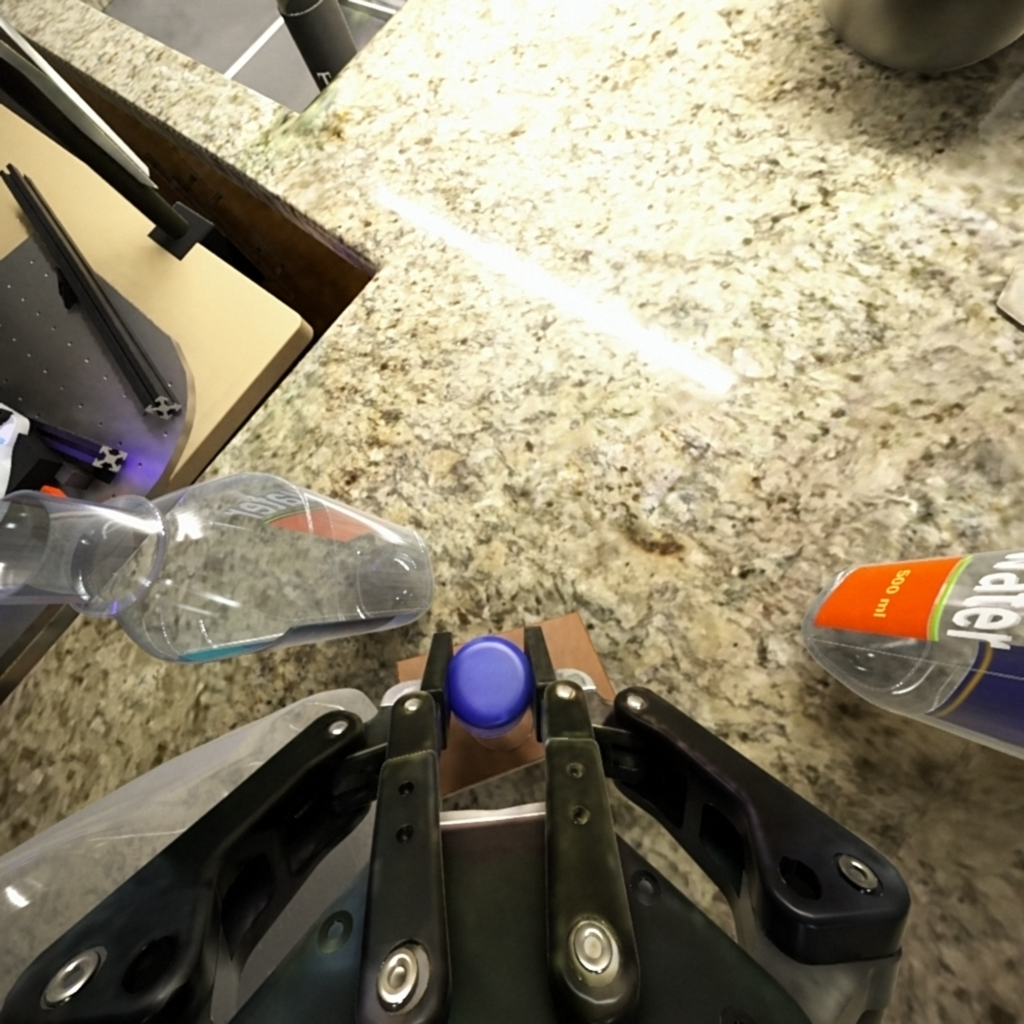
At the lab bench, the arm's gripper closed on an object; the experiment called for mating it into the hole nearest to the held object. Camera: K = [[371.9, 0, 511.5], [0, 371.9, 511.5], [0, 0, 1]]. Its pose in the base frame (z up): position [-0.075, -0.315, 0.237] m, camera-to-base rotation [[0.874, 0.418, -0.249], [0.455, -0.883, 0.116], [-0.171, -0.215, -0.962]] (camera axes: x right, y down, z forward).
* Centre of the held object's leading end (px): x=490, y=691
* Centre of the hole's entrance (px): x=501, y=708
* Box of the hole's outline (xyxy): [465, 671, 536, 750]
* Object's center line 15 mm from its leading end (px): x=489, y=682
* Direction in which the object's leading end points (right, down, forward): [-0.04, 0.60, 0.80]
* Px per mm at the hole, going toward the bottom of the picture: 2.4
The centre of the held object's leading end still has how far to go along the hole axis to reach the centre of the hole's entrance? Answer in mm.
Hard to tell when looking along the axis: probably 16 to 36 mm. A look from the side would settle it.
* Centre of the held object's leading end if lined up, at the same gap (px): x=506, y=689
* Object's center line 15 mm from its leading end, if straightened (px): x=491, y=680
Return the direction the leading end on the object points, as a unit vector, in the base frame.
[0.02, -0.45, -0.89]
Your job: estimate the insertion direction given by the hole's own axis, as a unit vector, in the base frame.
[0.00, -0.52, -0.86]
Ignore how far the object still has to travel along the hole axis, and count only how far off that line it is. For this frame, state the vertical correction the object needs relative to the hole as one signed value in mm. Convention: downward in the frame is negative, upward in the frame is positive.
+0.8 mm
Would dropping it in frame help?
No
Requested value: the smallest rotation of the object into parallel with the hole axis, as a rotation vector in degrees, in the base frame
[-4, 1, -1]
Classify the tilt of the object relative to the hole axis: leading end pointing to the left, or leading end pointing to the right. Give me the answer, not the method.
Right
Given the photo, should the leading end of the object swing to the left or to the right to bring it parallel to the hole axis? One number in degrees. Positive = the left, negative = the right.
3
